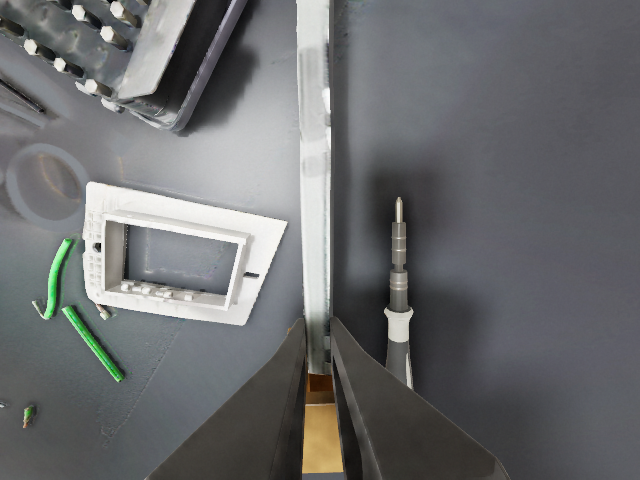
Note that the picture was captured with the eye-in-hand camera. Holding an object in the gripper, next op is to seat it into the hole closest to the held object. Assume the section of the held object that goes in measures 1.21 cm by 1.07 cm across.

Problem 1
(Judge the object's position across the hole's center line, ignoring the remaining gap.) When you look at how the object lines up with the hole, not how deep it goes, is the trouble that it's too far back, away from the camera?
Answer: Yes
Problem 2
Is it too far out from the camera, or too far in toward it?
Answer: Too far out from the camera, 4.3 mm.
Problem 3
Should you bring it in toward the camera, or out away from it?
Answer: In toward the camera
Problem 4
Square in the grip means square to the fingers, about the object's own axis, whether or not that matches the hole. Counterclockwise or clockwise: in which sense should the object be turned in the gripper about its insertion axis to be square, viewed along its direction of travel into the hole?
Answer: Counterclockwise
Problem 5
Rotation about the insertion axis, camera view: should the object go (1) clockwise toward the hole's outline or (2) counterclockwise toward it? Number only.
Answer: 2
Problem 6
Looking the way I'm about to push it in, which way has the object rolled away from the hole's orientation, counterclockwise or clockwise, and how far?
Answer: Clockwise, 9°.
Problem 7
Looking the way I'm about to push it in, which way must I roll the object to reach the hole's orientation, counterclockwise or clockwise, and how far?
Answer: Counterclockwise, 9°.
